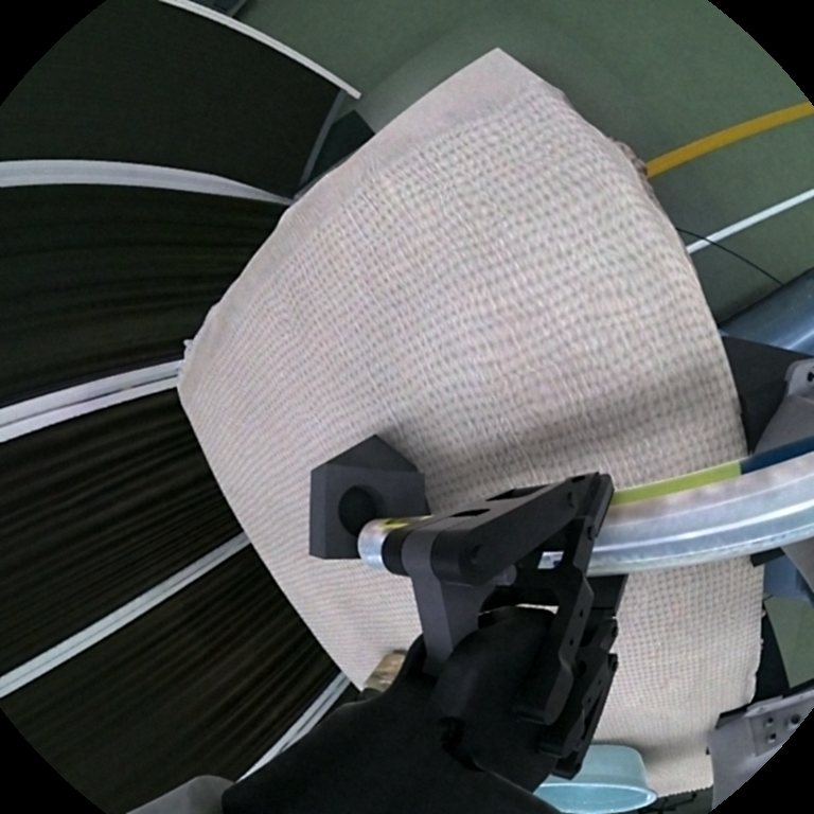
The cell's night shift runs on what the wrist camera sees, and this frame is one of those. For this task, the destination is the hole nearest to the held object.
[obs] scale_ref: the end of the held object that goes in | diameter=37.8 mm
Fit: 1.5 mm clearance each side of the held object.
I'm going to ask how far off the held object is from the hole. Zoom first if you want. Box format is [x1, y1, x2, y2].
[240, 470, 450, 680]
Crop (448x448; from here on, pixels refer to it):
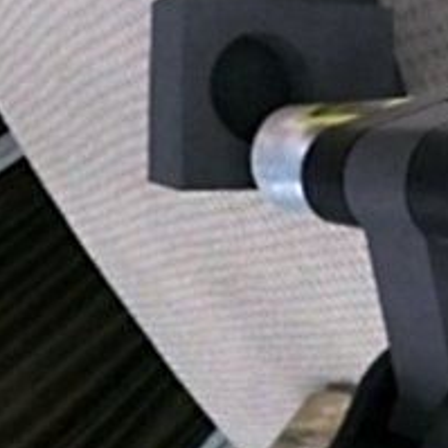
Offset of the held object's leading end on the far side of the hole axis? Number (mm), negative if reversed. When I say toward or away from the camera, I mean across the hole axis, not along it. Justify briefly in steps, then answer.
Leading end at (294,158), hole at (263,88)
Gap along the axis ≈ 4.7 mm
Pushed straight in, it lands at (288,158)
Its miss has a component of 24.1 px further from the camera
Scale that way ≈ 2.55 px/mm
Offset = 24.1 / 2.55 = 9.5 mm
=> 9.5
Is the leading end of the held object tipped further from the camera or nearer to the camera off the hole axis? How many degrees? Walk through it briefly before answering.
If it were straight, the held object would be seen about 27° from end-on
It's seen about 38° from end-on
Its back end leans 38 - 27 = 11° further from the camera, so its leading end points nearer to the camera
=> nearer, 11 degrees
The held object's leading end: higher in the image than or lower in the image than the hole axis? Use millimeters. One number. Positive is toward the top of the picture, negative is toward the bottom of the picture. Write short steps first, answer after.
Leading end at (294,158), hole at (263,88)
Gap along the axis ≈ 4.7 mm
Pushed straight in, it lands at (288,158)
Its miss has a component of 70.1 px toward the bottom of the picture
Scale that way ≈ 2.78 px/mm
Offset = 70.1 / 2.78 = 25.2 mm
=> -25.2
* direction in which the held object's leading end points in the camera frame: [-0.67, 0.27, 0.69]
